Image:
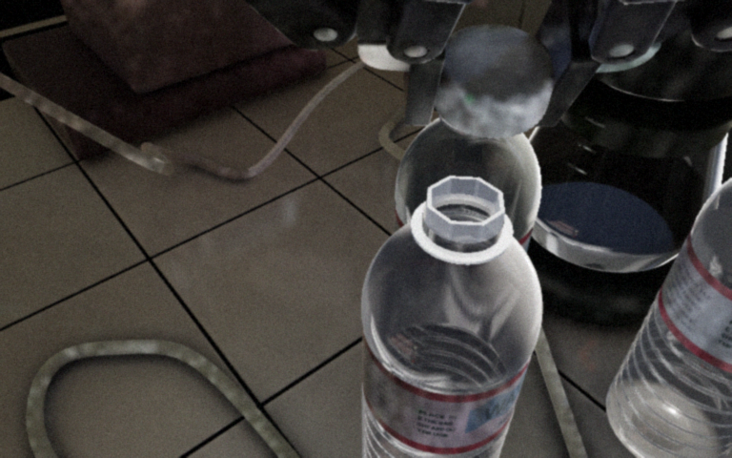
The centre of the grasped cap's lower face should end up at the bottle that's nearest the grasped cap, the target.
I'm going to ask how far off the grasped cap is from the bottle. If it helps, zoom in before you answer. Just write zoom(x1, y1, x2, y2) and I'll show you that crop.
zoom(320, 0, 630, 310)
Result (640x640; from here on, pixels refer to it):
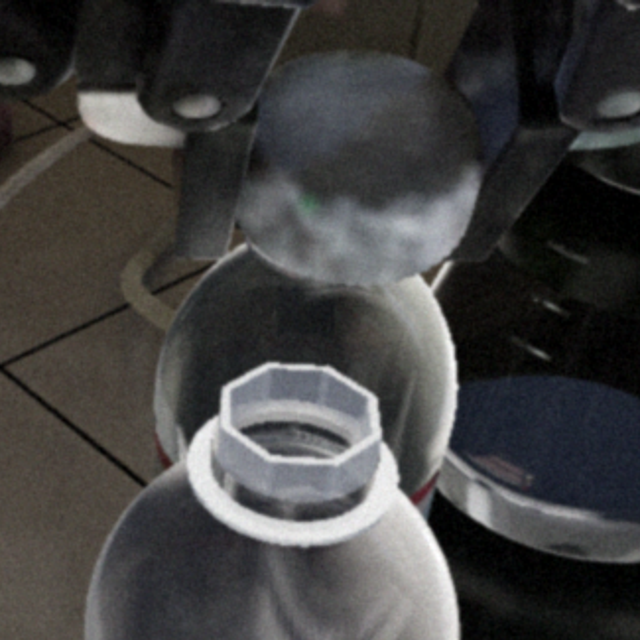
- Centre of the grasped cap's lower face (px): (346, 196)
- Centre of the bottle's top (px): (300, 411)
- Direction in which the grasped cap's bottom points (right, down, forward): [0.00, 0.54, 0.84]
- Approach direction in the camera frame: [0.00, 0.74, 0.68]
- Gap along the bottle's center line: 36.5 mm
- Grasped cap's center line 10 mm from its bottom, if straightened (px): (358, 121)
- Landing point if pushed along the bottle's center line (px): (310, 421)
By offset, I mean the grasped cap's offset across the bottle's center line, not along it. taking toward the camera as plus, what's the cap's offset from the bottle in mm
+1.9 mm
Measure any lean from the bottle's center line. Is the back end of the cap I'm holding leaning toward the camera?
Yes.
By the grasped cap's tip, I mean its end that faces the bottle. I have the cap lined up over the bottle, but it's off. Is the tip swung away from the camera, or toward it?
Away from the camera.
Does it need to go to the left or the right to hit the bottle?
left
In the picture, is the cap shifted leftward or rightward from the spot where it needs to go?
It's shifted rightward.
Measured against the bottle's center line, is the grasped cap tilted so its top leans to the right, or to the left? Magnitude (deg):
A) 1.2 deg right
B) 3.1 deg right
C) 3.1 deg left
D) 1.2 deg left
B
